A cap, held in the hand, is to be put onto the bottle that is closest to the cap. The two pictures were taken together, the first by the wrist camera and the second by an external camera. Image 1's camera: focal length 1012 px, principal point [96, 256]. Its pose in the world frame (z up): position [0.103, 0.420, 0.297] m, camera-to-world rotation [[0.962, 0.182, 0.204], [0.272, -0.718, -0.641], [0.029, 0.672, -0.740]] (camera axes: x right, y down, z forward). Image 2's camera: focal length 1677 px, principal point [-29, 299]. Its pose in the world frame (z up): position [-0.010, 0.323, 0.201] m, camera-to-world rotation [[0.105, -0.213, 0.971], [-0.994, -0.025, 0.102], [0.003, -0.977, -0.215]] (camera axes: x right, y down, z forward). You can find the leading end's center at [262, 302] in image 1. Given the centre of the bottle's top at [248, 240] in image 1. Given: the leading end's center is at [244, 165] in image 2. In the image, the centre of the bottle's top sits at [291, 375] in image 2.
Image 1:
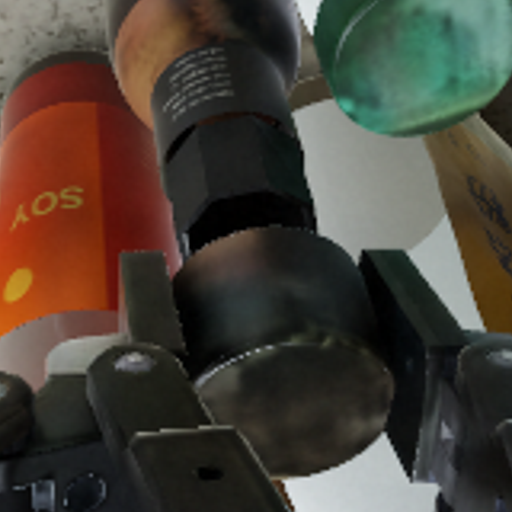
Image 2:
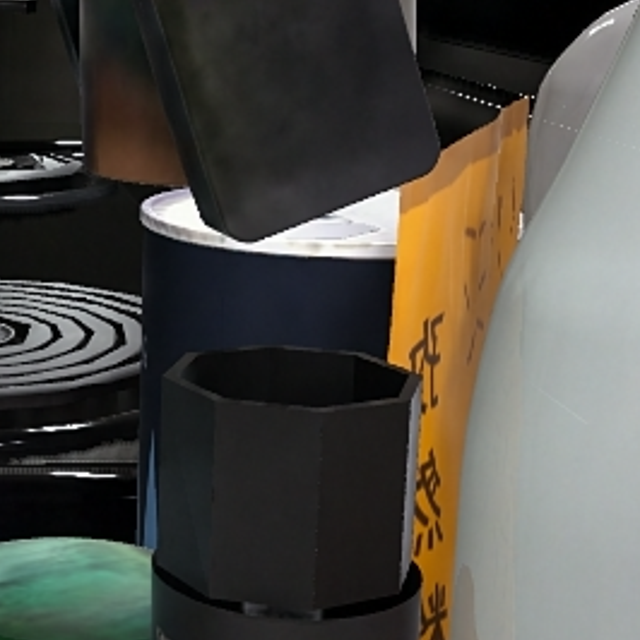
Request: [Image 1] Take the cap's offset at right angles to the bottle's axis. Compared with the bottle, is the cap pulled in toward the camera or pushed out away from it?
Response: Pulled in
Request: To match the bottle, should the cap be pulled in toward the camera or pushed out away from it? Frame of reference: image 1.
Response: Pushed out
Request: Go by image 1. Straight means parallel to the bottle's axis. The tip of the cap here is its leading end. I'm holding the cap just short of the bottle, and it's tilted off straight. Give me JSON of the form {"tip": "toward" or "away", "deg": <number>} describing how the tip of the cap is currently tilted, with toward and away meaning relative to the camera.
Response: {"tip": "away", "deg": 2}
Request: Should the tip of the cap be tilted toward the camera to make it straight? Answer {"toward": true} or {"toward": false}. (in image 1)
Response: {"toward": true}
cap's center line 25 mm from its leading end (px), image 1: [286, 417]
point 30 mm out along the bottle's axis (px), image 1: [273, 358]
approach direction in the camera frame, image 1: [-0.03, -0.67, 0.74]
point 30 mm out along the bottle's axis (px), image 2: [303, 100]
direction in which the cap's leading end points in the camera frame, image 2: [0.02, 0.97, 0.23]
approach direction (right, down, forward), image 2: [0.00, 0.98, 0.21]
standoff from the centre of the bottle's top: 23 mm
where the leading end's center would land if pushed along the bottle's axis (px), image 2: [236, 382]
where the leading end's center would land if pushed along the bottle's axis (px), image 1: [243, 213]
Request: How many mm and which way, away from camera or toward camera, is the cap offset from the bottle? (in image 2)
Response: 4 mm toward the camera.
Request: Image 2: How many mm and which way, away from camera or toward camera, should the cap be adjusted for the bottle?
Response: 4 mm away from the camera.
